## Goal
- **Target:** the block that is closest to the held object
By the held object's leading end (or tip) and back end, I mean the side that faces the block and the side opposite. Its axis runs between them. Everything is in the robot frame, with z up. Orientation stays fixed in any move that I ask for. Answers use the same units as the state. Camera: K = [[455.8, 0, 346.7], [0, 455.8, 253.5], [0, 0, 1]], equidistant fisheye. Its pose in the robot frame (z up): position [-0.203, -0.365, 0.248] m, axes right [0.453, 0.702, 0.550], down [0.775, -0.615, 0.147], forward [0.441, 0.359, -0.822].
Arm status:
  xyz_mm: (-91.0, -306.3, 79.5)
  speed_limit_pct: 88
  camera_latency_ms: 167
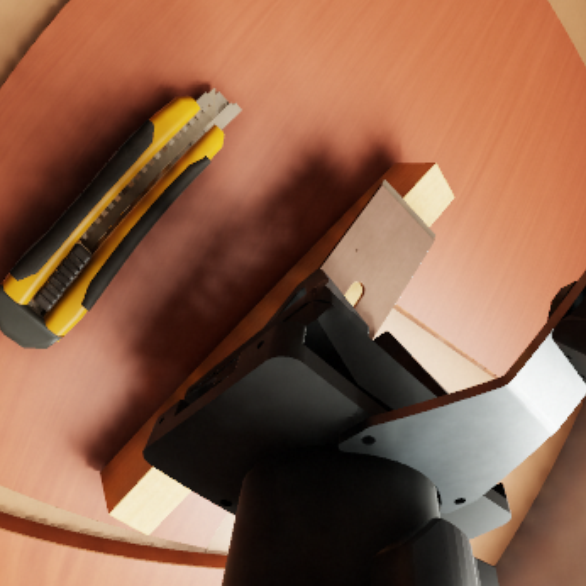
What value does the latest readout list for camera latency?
167 ms
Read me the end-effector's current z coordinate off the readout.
79.5
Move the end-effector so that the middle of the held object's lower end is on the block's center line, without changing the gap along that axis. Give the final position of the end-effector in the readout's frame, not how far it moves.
(-83.1, -315.6, 79.5)
